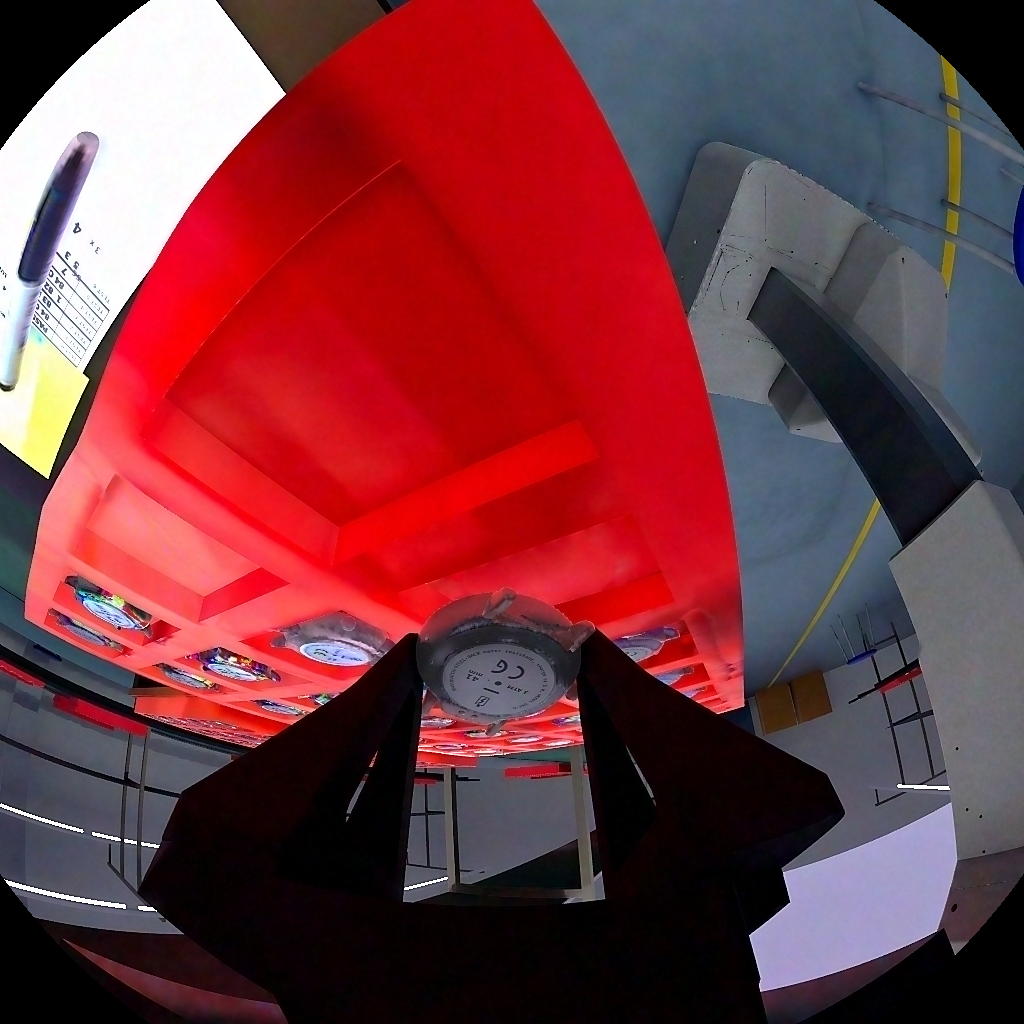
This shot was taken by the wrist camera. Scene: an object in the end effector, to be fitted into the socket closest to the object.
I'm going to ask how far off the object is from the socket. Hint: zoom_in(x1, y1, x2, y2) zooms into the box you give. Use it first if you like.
zoom_in(160, 260, 760, 860)
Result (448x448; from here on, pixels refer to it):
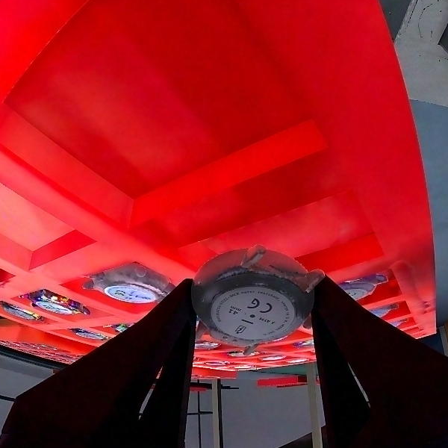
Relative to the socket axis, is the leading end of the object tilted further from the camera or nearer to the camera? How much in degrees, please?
25.9° further
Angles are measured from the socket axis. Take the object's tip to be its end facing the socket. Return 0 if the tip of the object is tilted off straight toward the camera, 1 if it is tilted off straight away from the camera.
1
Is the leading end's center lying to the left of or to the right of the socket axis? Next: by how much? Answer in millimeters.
13 mm left
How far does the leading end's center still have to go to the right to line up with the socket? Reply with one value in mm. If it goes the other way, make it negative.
13
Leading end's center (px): (252, 291)
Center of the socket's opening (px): (285, 255)
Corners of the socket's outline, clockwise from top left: (166, 251), (351, 187), (386, 253), (247, 291)
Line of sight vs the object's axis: 46.0°
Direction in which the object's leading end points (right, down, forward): [-0.02, -0.46, 0.89]
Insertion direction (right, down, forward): [-0.06, -0.80, 0.60]
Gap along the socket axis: 14 mm
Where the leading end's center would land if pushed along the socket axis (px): (251, 256)
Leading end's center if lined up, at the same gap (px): (288, 290)
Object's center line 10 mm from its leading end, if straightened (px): (254, 318)
